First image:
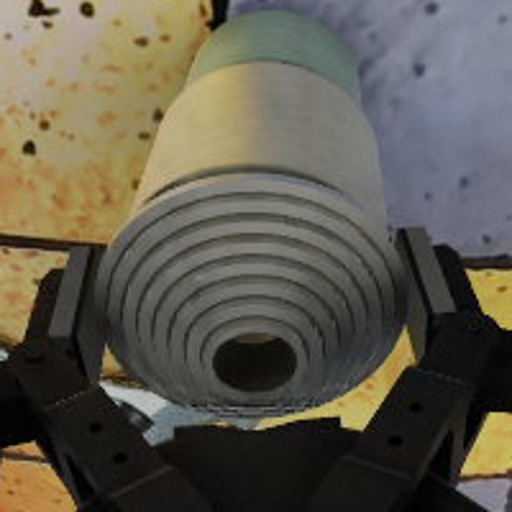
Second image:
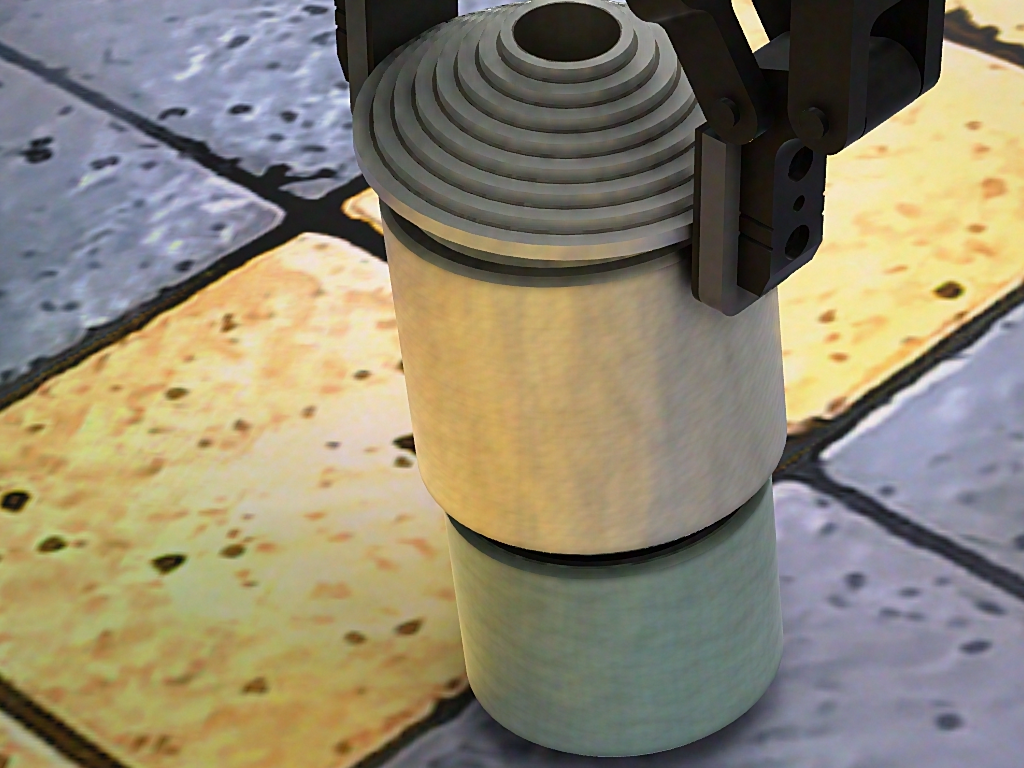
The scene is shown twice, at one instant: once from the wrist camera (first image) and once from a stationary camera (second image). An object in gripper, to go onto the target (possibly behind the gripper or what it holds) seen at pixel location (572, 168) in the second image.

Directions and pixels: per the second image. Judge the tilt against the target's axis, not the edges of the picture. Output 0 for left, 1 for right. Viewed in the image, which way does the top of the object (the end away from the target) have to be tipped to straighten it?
0
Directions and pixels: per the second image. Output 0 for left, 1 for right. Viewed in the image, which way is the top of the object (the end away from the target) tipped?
1
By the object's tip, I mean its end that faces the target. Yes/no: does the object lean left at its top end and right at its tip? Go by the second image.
no
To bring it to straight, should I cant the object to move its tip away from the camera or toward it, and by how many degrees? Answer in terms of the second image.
Tip toward the camera, 3°
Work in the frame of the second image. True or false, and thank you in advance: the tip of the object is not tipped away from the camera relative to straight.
False
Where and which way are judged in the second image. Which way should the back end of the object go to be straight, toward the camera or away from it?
Away from the camera, by 3°.
